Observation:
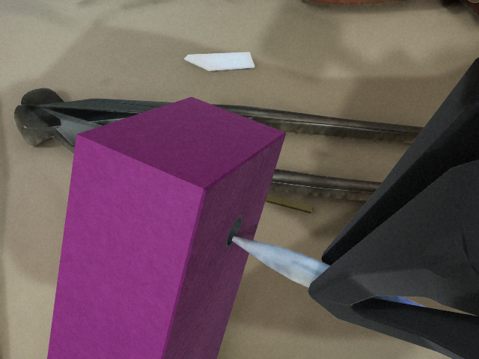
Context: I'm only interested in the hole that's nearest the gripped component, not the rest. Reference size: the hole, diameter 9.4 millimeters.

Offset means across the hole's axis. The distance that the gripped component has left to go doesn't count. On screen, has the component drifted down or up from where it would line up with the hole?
Down
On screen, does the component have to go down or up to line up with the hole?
Up
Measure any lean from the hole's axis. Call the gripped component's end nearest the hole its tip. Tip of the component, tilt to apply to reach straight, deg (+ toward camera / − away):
-5°
